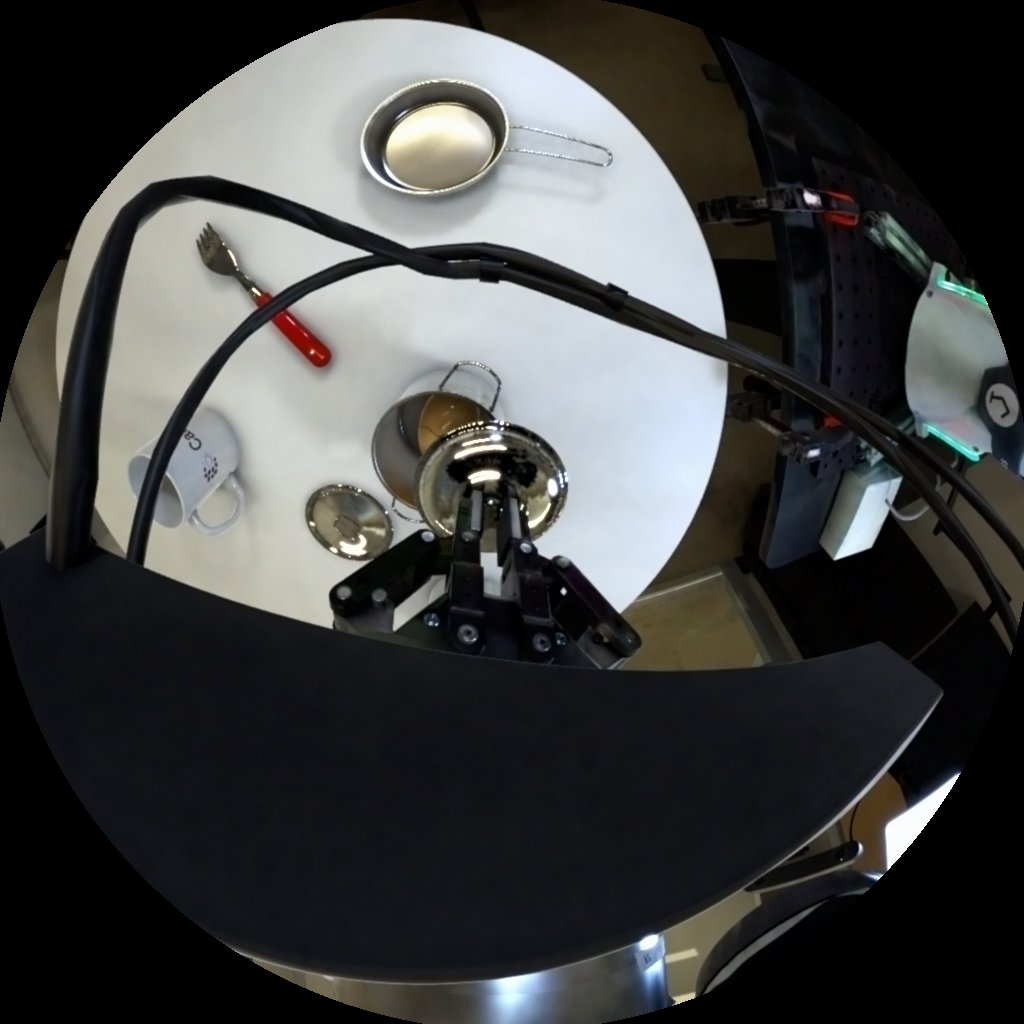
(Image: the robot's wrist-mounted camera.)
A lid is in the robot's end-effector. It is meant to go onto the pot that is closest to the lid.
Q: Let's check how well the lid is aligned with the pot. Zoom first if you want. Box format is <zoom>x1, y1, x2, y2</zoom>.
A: <zoom>290, 290, 700, 700</zoom>
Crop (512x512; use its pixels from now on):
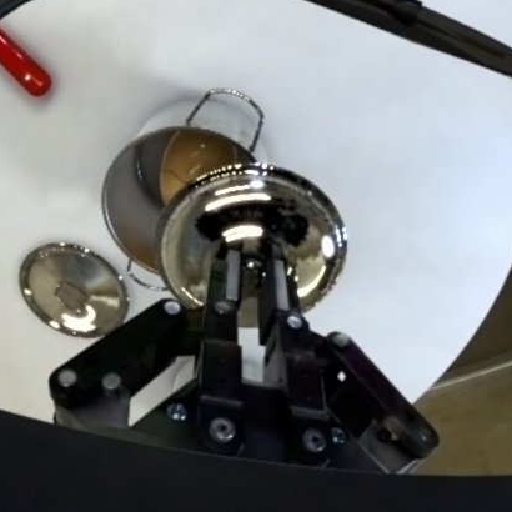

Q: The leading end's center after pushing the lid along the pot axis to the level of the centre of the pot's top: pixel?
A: (250, 225)

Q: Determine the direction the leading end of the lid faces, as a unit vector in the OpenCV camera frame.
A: [-0.05, -0.58, 0.81]

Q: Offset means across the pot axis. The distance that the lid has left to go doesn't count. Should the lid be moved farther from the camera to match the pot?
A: No

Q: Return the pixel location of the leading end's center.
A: (250, 254)

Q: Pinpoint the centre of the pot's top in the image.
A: (185, 210)

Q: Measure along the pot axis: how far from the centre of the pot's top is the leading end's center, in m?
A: 0.029 m

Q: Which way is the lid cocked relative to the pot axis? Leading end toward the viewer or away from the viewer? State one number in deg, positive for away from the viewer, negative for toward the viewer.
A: +1

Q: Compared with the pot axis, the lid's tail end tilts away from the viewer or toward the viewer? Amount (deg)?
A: Toward, 1 deg

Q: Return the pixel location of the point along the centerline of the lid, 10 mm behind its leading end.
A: (250, 266)

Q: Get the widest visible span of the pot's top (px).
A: 175 px

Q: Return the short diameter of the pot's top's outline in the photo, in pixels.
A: 154 px

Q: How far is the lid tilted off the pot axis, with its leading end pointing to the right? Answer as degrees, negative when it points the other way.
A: 0

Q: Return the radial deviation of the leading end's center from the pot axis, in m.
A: 0.036 m
